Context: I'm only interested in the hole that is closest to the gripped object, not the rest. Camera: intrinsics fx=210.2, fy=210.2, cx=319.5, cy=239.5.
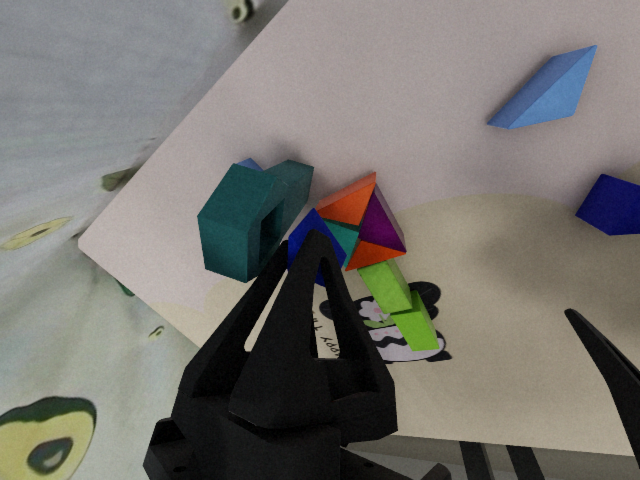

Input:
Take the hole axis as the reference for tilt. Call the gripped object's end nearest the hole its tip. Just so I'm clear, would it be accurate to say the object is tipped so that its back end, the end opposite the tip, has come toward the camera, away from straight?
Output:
Yes

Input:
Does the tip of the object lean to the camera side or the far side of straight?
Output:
It leans to the far side, by 7°.

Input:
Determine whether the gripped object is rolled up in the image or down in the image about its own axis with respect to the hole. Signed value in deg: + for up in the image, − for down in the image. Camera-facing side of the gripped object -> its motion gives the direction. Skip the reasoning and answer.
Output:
-8

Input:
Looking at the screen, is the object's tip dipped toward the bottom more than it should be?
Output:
No

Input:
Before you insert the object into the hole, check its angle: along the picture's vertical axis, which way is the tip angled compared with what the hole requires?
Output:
Up

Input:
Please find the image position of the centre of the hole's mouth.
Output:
(272, 230)

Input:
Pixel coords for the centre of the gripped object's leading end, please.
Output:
(299, 239)

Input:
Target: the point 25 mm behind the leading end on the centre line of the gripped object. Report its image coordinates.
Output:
(341, 255)

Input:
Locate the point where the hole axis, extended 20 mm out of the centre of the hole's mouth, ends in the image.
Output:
(305, 241)

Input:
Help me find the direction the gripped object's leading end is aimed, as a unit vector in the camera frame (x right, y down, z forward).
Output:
[-0.91, -0.35, 0.21]

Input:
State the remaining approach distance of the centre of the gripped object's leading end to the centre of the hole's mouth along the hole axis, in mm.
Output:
15.9 mm

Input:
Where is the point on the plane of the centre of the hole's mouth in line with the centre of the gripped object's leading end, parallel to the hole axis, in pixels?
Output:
(273, 230)

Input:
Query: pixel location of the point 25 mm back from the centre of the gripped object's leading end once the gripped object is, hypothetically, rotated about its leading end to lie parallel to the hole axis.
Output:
(342, 252)
